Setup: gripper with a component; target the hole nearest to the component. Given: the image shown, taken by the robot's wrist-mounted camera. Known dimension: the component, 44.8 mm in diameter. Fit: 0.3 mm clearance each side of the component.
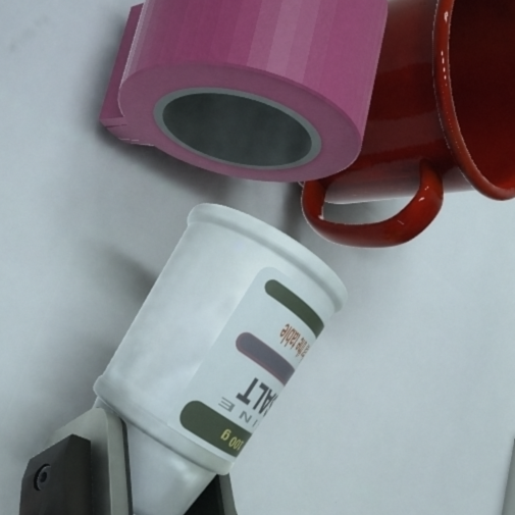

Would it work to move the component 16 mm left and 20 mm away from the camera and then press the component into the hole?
Not yet. Tilt the component's rear end 20° right, pivoting on its leading end. Then make that move, and slide it straight in.
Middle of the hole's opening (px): x=235, y=133
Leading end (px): x=269, y=252
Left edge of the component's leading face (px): x=196, y=207
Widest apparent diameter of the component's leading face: 179 px
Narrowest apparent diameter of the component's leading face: 47 px
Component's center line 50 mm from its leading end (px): x=160, y=422
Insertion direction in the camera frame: [0.24, -0.95, 0.18]
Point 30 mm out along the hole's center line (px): x=213, y=227
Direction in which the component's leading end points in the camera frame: [0.55, -0.82, 0.16]
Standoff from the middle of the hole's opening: 39 mm
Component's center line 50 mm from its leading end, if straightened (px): x=225, y=451
